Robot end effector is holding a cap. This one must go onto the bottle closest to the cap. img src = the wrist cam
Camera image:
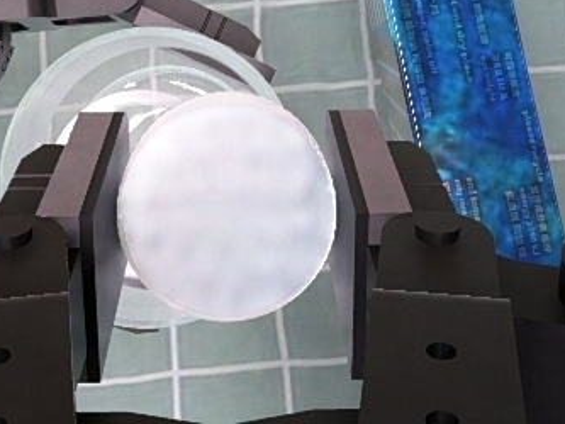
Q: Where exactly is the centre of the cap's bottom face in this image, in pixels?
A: (226, 193)

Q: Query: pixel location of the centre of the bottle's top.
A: (133, 186)

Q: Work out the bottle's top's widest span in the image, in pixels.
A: 173 px

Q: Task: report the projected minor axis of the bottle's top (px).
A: 169 px

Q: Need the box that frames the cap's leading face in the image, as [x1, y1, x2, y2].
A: [123, 90, 329, 294]

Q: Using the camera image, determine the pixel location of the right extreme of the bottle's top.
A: (220, 186)

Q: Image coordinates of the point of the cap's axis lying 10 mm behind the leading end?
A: (226, 209)

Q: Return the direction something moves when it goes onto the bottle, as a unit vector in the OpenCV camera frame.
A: [-0.03, 0.11, 0.99]

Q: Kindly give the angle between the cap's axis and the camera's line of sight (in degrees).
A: 13°

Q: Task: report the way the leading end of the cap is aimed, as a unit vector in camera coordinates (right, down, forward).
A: [-0.02, -0.06, 1.00]

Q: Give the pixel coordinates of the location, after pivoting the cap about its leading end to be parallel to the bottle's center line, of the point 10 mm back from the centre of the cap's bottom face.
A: (227, 196)

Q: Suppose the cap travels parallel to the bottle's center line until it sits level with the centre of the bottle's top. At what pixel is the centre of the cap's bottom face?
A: (226, 191)

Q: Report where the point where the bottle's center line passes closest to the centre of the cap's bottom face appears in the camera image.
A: (130, 188)

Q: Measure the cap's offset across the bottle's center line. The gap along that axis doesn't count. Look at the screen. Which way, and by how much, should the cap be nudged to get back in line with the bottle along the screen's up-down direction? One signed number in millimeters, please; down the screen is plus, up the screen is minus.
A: -0.7 mm

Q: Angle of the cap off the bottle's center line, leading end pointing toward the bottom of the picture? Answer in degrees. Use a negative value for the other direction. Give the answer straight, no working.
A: -10

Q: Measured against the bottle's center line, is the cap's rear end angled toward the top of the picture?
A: No

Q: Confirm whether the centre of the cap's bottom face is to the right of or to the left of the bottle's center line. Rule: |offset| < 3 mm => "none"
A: Right

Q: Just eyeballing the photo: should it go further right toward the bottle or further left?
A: It should go further left.
